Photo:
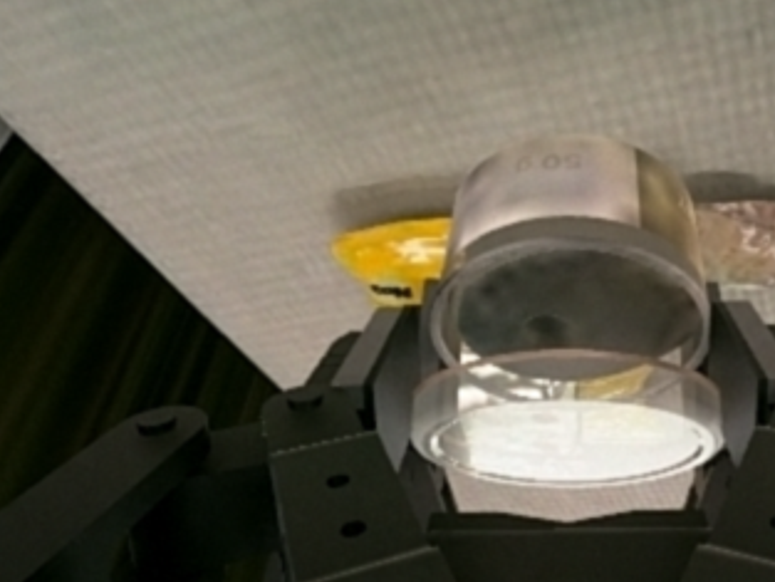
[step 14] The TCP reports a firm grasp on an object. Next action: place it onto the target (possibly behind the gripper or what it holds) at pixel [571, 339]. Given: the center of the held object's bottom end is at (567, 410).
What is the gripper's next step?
Swing the object's back end 12 deg toward the camera, pivoting on its leading end. Move the object 0.6 mm right and 6.4 mm toward the camera. Then push it straight on.
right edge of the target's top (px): (714, 340)
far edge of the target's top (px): (570, 414)
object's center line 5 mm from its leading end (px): (567, 435)
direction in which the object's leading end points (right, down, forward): [0.01, -0.85, 0.53]
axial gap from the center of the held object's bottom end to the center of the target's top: 13.1 mm
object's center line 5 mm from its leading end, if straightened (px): (567, 433)
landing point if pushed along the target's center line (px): (567, 356)
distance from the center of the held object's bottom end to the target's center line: 6.4 mm
